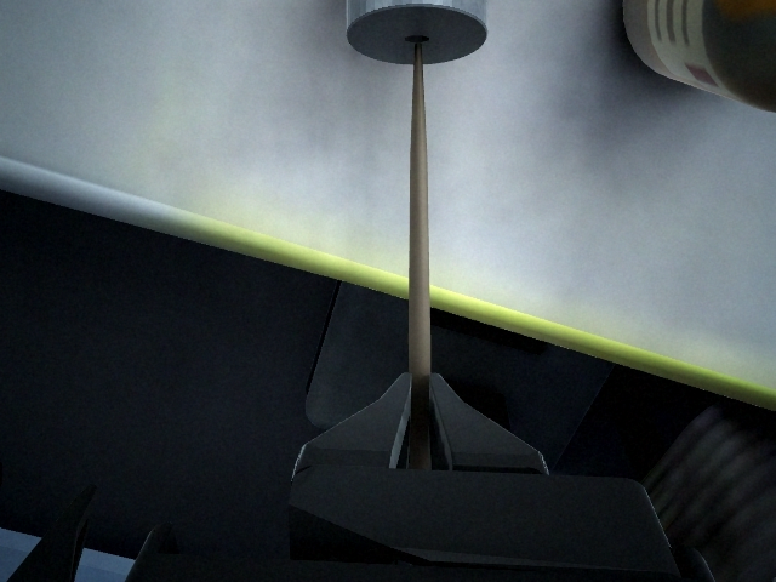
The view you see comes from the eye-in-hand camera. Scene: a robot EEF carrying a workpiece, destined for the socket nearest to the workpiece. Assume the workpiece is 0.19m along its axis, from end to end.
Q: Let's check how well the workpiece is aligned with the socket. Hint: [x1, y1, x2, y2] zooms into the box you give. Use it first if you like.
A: [330, 10, 470, 150]
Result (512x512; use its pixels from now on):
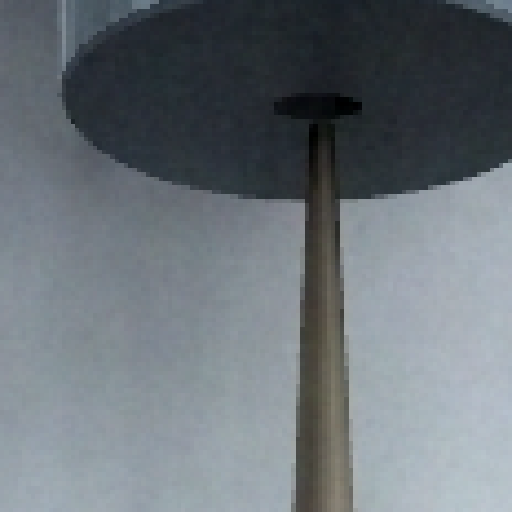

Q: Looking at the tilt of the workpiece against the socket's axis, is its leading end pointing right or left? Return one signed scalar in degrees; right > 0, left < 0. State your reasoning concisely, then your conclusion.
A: Leading end at (321, 127)
30 mm back along its center line: (323, 475)
If it were straight, that would be at (318, 469)
The difference has a component of 5.4 px right
At about 11.34 px/mm, that's 5.4 / 11.34 = 0.5 mm
Its back end leans asin(0.5 / 30) = 1° that way, so its leading end points left
Final answer: -1

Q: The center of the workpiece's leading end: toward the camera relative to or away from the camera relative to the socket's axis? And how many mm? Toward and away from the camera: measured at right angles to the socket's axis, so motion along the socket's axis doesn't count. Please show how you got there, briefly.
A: Leading end at (321, 127), socket at (316, 106)
Gap along the axis ≈ 0.6 mm
Pushed straight in, it lands at (321, 120)
Its miss has a component of 13.8 px away from the camera
Scale that way ≈ 4.76 px/mm
Offset = 13.8 / 4.76 = 2.9 mm
Final answer: Away, 2.9 mm

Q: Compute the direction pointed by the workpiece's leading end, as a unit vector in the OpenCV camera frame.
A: [-0.01, -1.00, -0.09]
